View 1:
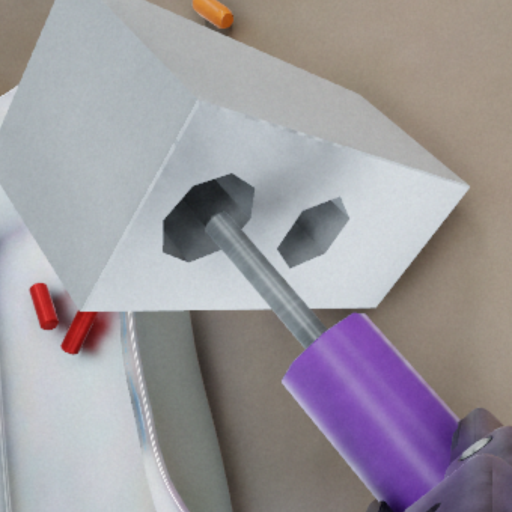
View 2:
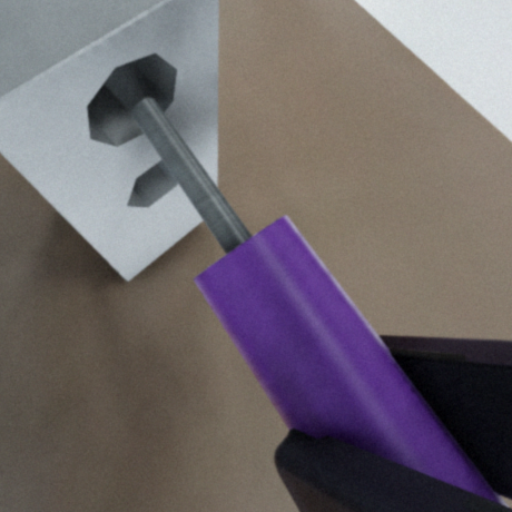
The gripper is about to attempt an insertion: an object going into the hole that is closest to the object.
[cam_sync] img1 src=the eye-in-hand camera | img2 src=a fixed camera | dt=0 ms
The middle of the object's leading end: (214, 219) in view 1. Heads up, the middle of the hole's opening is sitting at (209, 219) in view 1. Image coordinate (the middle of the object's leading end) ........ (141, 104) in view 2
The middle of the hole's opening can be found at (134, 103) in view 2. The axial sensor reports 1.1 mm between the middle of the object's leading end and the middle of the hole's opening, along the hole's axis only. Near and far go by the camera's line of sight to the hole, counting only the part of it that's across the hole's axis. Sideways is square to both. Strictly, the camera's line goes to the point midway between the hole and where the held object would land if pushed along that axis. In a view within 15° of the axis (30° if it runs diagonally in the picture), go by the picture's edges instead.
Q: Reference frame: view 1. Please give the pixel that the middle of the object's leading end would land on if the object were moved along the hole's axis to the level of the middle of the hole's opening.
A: (211, 216)
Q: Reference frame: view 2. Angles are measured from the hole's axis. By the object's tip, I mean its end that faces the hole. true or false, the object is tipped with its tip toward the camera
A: true
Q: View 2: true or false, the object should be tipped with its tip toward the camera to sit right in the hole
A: false
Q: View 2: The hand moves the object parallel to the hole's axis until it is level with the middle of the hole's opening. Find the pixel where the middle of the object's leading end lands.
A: (138, 101)
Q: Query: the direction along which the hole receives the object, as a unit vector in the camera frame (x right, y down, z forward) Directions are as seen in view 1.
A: [-0.58, -0.65, 0.49]
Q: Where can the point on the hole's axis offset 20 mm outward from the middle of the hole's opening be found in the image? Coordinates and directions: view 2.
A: (194, 163)
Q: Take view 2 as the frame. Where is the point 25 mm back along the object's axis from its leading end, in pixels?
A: (206, 198)
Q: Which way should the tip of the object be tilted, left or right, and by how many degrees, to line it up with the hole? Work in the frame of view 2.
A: Left, 9.0 degrees
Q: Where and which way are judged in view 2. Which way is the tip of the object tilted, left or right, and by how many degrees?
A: Right, 9.0 degrees
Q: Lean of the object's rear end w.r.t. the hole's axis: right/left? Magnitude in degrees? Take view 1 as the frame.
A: Right, 0.1°
